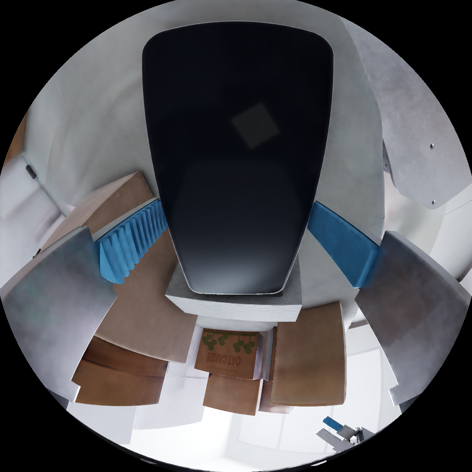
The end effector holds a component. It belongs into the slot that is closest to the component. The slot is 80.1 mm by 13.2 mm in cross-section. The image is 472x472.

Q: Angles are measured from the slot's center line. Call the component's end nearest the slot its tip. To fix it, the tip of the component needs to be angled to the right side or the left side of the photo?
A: It needs to be angled to the right side.

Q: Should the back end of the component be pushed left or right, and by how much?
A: Left, 12°

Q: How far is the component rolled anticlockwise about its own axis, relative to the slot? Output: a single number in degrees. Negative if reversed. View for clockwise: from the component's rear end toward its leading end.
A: 9

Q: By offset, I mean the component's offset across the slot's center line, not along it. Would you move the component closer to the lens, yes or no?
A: No

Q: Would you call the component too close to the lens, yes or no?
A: Yes
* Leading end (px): (236, 290)
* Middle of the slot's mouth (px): (238, 289)
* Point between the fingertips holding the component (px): (237, 212)
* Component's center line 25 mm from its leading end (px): (236, 272)
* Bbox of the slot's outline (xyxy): [196, 280, 283, 296]
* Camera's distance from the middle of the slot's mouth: 15.2 cm
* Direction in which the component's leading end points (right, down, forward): [0.00, 0.76, 0.65]
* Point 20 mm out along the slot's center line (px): (233, 277)
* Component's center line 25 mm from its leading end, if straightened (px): (229, 274)
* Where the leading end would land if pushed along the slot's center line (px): (238, 294)
